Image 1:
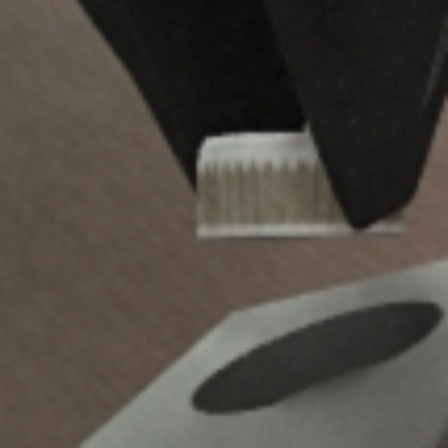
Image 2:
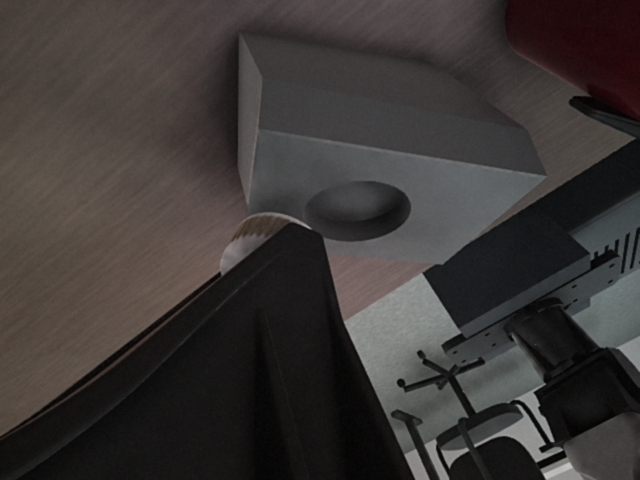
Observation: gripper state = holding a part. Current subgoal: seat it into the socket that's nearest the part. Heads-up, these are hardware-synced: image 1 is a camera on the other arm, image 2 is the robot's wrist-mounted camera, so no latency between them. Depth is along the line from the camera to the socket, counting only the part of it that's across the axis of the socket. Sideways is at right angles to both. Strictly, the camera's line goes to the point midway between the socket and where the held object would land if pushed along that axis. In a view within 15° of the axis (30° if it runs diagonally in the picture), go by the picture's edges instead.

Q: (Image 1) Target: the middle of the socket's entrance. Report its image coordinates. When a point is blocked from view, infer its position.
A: x=319, y=353

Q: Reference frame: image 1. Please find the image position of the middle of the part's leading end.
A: x=303, y=237

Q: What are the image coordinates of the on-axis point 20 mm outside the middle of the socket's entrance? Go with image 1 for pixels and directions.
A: x=267, y=223

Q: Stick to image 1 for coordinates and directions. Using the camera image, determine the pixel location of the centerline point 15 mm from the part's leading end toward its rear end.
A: x=301, y=140

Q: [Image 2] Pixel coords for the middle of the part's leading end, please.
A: x=281, y=248

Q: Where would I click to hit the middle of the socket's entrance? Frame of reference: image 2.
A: x=356, y=215

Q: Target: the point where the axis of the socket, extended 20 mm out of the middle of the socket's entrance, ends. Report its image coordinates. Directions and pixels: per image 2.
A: x=361, y=268

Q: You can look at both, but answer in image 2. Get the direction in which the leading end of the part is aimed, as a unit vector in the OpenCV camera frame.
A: [0.23, -0.67, 0.71]

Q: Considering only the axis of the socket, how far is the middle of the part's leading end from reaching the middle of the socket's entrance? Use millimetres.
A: 11.7 mm

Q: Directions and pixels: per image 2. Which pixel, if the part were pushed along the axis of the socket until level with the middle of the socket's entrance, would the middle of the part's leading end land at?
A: x=282, y=218

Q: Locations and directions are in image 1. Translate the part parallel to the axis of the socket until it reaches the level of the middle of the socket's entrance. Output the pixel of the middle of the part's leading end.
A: x=330, y=306

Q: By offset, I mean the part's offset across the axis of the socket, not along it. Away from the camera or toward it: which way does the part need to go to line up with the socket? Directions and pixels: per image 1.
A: toward

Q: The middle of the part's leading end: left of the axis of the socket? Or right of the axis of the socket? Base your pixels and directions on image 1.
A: Right

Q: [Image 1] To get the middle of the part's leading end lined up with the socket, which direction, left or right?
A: Left

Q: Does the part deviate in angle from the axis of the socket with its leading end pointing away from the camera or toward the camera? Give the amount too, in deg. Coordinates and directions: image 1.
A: Toward, 12°

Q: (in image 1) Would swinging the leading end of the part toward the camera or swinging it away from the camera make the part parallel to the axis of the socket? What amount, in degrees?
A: Away, 12°

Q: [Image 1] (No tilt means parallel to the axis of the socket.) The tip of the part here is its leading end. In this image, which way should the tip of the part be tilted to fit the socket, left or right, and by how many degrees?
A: Right, 19 degrees

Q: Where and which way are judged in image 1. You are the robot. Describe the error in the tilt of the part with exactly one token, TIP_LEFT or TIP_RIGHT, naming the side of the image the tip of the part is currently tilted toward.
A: TIP_LEFT
